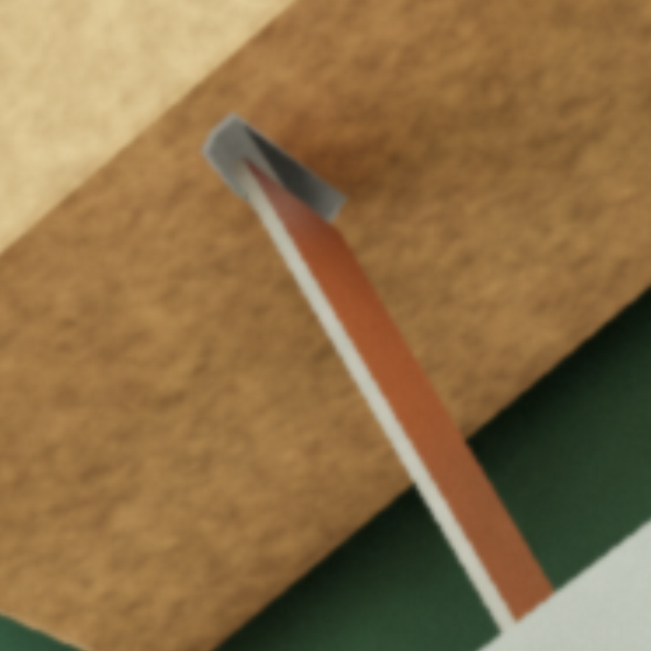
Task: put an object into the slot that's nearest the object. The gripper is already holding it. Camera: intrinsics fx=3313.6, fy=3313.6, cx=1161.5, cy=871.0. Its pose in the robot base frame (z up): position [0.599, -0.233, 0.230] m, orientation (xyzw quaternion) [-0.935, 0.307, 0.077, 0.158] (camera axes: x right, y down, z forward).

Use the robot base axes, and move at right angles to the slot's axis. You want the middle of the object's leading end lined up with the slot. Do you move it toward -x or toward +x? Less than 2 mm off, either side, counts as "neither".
neither

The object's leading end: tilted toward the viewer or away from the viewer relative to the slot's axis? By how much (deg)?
away, 2°
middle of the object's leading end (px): [285, 197]
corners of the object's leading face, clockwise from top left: [229, 164], [241, 154], [338, 228], [326, 237]
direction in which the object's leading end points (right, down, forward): [-0.49, -0.78, 0.38]

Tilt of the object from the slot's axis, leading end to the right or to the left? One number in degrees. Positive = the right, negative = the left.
4

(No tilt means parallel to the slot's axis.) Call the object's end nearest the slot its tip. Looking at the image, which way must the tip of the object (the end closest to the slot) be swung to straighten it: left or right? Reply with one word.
left
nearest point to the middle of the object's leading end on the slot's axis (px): [278, 192]
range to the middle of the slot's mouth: 20.3 cm

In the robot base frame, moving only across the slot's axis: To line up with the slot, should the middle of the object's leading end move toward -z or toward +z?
+z

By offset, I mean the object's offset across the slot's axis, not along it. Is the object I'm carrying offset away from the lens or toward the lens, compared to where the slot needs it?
It's offset away from the lens.

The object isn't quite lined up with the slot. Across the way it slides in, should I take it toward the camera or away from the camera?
toward

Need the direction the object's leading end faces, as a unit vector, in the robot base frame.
[0.05, 1.00, -0.05]

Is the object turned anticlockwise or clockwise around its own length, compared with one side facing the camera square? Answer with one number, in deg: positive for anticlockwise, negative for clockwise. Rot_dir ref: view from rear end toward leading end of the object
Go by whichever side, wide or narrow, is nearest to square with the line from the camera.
16
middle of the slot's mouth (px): [270, 179]
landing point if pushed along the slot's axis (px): [277, 185]

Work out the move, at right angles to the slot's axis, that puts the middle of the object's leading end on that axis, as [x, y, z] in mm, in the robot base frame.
[0.0, 0.0, 0.7]
